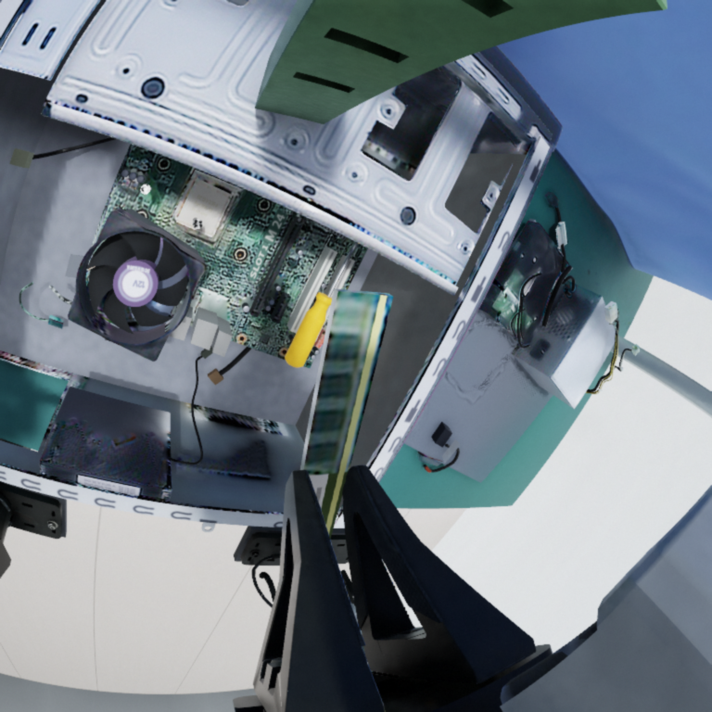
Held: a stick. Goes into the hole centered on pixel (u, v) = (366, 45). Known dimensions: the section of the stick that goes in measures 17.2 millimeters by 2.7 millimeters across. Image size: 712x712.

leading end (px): (364, 291)
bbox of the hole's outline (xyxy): [323, 27, 409, 63]
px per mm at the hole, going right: 4.0
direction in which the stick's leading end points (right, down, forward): [0.20, -0.91, -0.36]
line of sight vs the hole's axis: 63 degrees
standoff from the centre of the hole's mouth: 64.9 mm
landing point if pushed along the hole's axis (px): (420, 68)

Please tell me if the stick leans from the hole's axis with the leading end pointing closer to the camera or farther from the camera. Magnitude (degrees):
0 degrees

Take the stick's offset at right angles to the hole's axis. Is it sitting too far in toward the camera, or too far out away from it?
Too far out away from it

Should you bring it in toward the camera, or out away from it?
In toward the camera

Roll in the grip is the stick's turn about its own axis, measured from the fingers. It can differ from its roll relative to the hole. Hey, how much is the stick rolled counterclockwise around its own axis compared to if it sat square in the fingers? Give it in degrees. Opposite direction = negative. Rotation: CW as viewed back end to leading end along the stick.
-6

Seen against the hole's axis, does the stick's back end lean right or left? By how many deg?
1 degree right

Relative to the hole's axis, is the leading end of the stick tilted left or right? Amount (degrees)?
1 degree left
